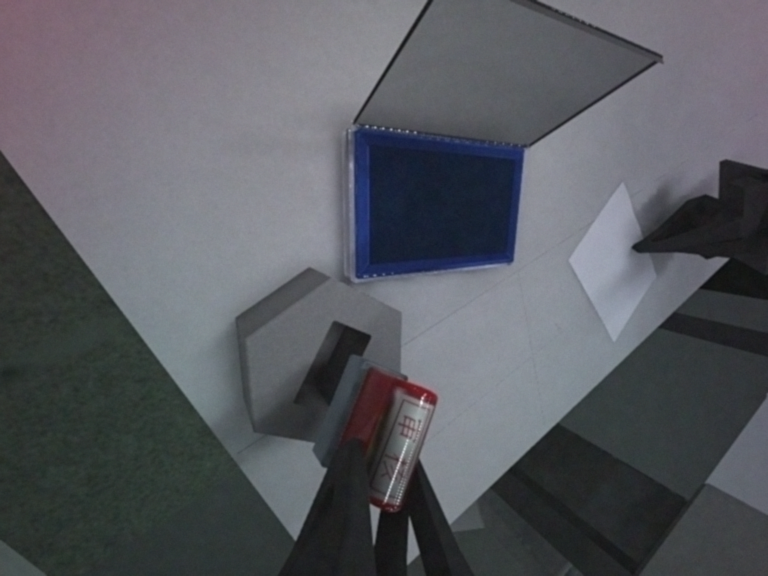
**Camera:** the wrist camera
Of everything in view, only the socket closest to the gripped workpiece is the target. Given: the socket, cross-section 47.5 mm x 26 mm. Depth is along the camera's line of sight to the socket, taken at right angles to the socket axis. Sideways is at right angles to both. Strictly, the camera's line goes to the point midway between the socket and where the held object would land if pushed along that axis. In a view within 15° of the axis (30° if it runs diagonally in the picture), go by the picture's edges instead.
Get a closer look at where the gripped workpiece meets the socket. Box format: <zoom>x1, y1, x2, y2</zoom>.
<zoom>160, 240, 470, 550</zoom>
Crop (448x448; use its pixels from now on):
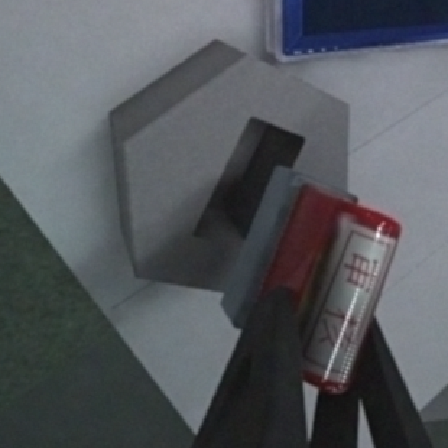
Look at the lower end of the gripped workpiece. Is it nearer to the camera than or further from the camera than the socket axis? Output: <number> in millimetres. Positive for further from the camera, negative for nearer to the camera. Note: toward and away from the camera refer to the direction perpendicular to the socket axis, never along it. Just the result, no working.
4.6
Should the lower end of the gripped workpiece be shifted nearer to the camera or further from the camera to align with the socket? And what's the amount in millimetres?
4.6 mm nearer
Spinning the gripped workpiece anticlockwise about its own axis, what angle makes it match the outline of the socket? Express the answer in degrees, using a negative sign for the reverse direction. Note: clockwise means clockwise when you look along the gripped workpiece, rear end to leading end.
2
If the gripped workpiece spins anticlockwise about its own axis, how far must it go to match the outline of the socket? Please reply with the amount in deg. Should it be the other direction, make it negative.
2
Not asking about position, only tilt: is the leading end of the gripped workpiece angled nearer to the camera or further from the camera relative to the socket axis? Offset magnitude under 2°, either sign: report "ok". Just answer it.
Further
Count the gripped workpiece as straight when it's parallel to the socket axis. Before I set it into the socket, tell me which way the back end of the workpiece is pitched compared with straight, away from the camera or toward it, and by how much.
Toward the camera by 17°
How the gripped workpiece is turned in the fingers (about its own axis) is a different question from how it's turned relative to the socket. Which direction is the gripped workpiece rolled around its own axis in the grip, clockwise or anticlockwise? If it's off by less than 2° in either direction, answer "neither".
neither
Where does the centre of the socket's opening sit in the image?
(251, 185)
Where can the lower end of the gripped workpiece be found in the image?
(280, 244)
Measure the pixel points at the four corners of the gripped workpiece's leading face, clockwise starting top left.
(276, 164), (336, 190), (285, 326), (218, 305)
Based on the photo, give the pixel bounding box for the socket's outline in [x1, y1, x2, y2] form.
[191, 115, 307, 250]
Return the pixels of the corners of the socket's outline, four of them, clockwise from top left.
(251, 115), (307, 138), (251, 250), (191, 235)
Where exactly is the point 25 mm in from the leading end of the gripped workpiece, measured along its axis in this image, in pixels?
(310, 265)
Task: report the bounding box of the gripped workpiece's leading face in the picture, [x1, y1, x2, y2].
[218, 164, 336, 326]
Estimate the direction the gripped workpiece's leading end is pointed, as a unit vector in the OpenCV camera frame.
[-0.40, 0.09, 0.91]
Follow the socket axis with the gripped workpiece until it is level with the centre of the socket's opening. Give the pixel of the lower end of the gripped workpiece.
(246, 203)
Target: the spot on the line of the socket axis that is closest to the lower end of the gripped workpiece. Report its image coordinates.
(286, 223)
